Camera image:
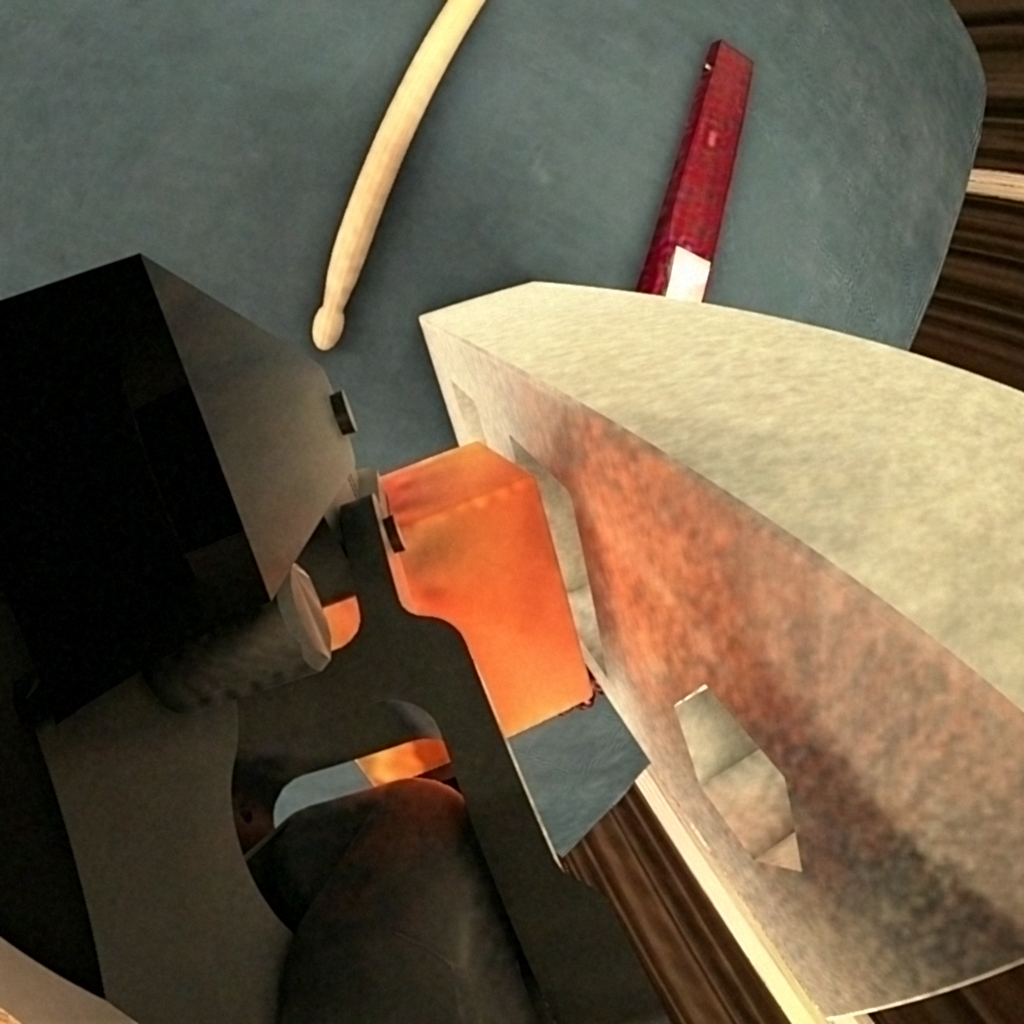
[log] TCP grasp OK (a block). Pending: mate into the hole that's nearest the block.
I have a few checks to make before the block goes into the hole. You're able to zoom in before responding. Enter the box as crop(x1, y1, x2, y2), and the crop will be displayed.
crop(200, 270, 750, 820)
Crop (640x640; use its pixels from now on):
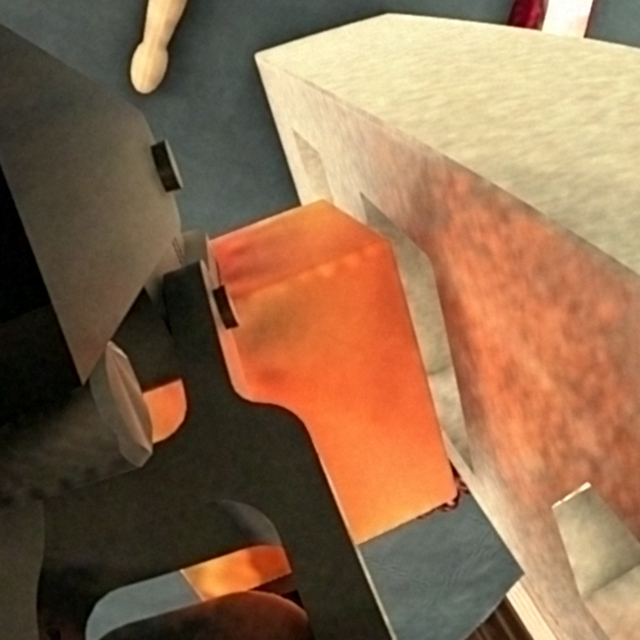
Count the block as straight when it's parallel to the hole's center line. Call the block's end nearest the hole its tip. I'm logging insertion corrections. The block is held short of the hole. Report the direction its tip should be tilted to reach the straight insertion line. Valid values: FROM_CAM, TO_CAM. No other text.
TO_CAM
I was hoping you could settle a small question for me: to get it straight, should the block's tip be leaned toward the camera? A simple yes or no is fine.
Yes
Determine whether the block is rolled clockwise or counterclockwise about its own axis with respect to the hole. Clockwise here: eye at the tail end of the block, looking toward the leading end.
Counterclockwise
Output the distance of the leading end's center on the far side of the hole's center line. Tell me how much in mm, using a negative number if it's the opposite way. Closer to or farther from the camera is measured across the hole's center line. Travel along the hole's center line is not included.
-15
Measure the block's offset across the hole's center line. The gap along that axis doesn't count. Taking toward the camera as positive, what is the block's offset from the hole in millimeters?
15 mm
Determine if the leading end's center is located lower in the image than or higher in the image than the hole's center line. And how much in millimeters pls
0 mm
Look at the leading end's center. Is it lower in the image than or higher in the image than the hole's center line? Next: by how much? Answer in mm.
0 mm
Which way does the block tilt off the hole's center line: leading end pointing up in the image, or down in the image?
Up
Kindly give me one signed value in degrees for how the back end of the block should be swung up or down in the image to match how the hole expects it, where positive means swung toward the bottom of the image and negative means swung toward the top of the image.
-2°
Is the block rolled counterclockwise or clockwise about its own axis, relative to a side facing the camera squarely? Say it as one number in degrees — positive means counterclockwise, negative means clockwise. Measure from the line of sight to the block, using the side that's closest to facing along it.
-31
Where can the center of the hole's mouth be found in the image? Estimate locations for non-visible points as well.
[418, 336]
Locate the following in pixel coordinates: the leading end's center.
[393, 345]
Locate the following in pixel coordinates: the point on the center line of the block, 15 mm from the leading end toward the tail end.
[325, 375]
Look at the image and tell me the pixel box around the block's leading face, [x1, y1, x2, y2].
[324, 196, 462, 495]
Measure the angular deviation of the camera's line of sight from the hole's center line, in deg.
78
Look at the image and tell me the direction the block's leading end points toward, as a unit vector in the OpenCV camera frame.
[0.90, -0.38, 0.24]
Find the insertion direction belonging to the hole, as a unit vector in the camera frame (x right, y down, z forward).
[0.92, -0.36, 0.16]
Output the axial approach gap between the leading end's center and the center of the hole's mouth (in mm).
9
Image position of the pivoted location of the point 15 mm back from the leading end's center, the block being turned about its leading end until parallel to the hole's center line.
[324, 373]
